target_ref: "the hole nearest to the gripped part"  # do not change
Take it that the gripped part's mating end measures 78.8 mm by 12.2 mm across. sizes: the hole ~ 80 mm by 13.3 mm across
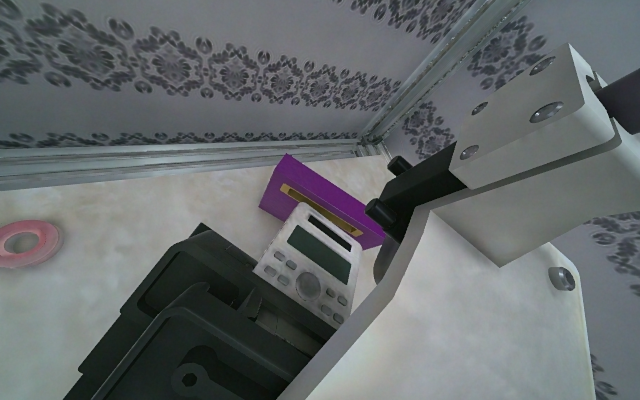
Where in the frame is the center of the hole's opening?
(322, 211)
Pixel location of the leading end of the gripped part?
(330, 226)
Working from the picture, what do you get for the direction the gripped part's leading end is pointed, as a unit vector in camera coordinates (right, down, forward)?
[0.30, -0.52, 0.80]
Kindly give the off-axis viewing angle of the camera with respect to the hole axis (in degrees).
60
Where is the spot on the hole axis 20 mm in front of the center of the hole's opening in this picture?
(314, 228)
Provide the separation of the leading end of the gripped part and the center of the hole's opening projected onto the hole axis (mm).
8.4
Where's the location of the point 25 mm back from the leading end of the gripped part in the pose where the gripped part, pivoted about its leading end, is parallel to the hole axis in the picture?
(321, 248)
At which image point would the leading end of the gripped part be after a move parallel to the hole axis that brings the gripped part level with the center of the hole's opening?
(332, 219)
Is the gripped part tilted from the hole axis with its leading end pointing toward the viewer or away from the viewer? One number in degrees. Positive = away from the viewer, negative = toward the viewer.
20
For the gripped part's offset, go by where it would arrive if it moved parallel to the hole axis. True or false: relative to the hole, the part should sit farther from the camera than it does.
False
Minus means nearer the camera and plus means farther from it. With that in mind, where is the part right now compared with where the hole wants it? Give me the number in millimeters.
+5.9 mm
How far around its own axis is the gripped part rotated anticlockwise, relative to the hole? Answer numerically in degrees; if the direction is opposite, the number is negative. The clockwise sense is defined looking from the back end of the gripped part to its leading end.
0
